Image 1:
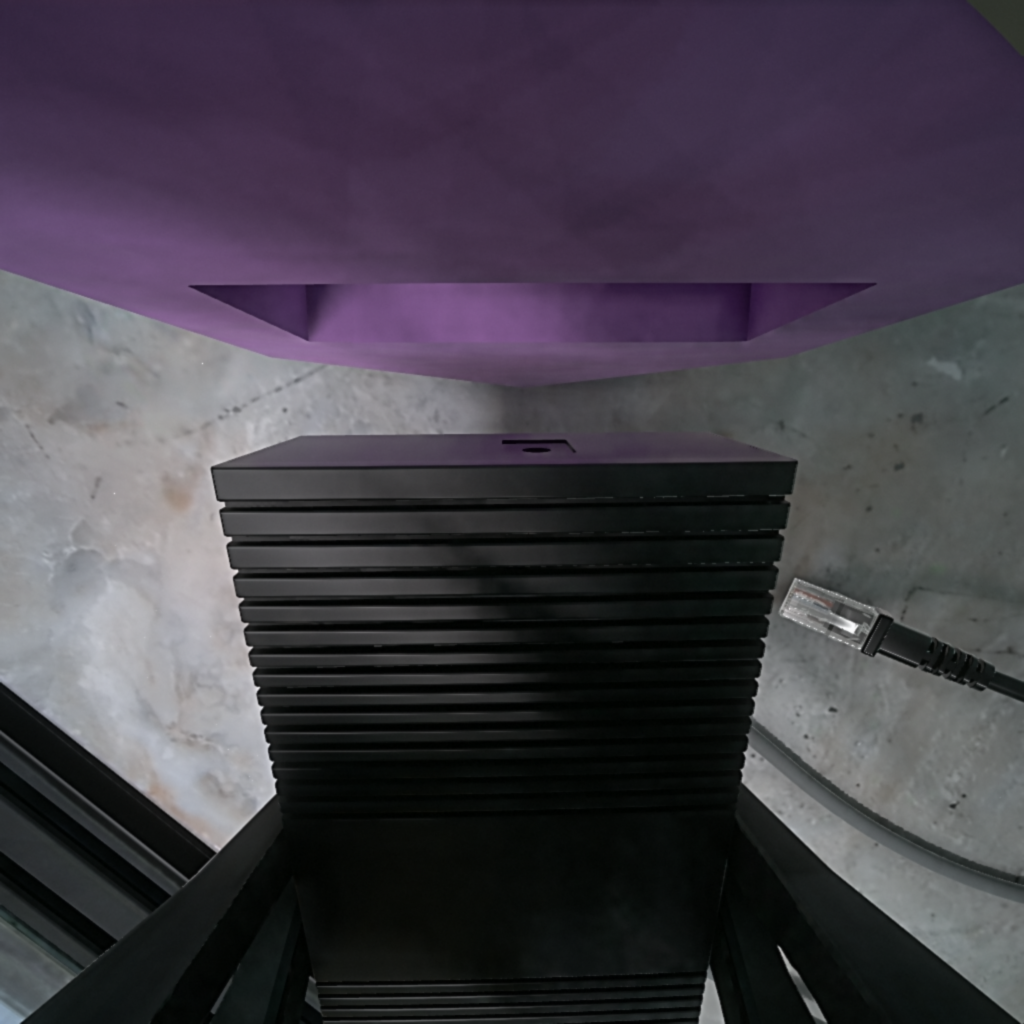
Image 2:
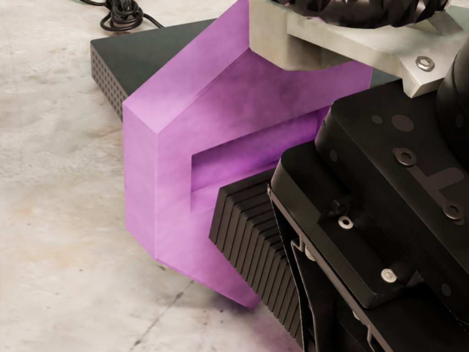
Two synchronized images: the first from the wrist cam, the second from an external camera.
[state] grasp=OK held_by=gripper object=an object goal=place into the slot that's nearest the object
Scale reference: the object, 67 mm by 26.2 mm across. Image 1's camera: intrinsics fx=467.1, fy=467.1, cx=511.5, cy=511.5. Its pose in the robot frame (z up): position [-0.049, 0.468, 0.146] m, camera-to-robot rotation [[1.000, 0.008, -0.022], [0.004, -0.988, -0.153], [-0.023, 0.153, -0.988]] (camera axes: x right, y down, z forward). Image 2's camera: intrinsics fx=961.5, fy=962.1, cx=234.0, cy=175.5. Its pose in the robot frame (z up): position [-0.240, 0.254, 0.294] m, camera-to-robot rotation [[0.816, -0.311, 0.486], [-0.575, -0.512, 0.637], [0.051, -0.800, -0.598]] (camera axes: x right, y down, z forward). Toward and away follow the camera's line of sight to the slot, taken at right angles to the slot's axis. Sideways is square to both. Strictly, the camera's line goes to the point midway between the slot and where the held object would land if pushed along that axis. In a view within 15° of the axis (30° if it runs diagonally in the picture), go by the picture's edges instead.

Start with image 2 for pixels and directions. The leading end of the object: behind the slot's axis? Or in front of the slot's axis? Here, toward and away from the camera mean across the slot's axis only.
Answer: in front

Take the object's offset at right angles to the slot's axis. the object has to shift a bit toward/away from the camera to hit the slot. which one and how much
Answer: away, 0.6 mm

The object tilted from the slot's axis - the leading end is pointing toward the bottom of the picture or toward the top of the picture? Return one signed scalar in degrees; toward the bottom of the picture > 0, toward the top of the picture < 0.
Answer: -5.3

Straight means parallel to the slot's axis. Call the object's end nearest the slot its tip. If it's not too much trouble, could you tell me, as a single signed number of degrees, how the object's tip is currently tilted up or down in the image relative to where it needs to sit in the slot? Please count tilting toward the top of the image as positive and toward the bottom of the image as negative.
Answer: +5.3°

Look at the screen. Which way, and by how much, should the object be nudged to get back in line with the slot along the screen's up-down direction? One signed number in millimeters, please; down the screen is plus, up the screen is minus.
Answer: -2.9 mm

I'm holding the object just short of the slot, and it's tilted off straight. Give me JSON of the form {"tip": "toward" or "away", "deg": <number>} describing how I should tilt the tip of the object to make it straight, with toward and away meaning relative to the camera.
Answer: {"tip": "away", "deg": 6.7}

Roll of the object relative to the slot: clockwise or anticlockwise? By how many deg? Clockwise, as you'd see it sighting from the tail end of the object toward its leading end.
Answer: clockwise, 2.4 deg

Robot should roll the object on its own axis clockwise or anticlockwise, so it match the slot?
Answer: anticlockwise
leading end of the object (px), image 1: (506, 445)
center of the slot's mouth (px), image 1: (526, 319)
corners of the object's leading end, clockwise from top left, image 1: (206, 467), (301, 435), (707, 431), (801, 460)
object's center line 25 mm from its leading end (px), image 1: (508, 606)
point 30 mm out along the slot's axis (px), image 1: (524, 544)
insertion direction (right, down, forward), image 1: [0.00, -0.99, -0.15]
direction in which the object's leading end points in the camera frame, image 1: [-0.01, -0.95, -0.30]
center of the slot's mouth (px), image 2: (267, 157)
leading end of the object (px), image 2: (287, 185)
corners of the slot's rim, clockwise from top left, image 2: (191, 154), (341, 100), (333, 160), (189, 217)
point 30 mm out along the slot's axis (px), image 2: (317, 199)
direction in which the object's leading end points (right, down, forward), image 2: [-0.57, -0.62, 0.54]
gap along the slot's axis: 0.0163 m
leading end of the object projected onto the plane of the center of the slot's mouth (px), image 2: (261, 162)
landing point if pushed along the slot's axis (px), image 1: (506, 322)

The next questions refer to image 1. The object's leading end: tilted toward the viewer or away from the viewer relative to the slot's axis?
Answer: toward

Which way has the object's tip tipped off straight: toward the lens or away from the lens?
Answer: Toward the lens, by 8.5°.

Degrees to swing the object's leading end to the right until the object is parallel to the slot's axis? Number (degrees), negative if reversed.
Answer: 0.6

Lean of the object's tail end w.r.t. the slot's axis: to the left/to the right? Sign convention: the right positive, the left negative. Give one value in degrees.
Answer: 0.6
